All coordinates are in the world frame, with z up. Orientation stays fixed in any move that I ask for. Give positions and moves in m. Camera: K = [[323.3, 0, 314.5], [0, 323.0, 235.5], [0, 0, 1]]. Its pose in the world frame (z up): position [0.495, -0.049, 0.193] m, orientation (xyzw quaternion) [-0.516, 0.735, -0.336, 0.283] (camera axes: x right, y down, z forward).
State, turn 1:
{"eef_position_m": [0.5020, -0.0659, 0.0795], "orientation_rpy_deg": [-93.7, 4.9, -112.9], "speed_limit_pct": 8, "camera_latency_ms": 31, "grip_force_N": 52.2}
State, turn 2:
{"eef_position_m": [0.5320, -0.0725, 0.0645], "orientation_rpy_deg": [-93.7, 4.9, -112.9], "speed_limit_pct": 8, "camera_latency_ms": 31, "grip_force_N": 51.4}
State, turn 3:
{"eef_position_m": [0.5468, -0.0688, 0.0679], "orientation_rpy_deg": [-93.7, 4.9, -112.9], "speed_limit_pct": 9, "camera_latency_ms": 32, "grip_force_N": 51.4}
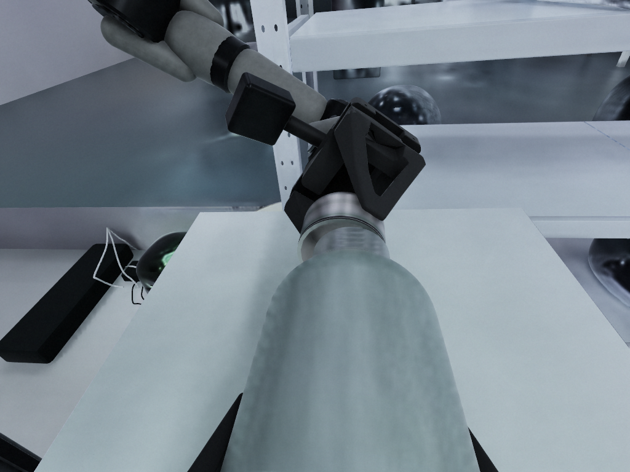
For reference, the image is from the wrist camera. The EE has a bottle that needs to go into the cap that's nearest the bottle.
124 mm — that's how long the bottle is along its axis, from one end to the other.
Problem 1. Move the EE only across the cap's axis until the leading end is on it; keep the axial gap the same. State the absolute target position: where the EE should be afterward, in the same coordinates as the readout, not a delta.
[0.5492, -0.0637, 0.0644]
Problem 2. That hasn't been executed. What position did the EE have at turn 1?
[0.5020, -0.0659, 0.0795]
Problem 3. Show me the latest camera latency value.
32 ms
